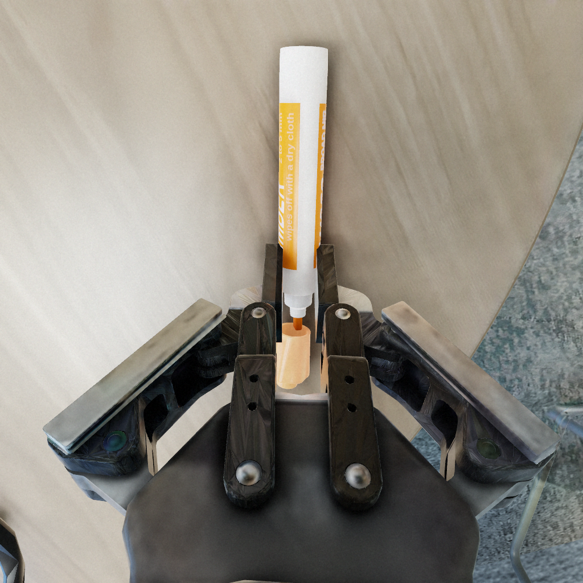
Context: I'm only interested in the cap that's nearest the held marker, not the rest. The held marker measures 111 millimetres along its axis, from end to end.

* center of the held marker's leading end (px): [297, 328]
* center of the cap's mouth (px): [293, 329]
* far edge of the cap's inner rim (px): [294, 323]
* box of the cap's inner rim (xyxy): [279, 323, 307, 336]
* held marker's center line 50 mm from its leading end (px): [300, 219]
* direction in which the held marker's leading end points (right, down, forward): [-0.01, 0.92, 0.39]
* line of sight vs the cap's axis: 65°
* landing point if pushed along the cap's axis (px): [297, 329]
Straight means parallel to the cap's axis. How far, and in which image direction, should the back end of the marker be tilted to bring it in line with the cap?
5° to the right
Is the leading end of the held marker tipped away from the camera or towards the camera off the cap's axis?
away
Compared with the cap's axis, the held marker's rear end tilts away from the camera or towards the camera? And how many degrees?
towards, 3°
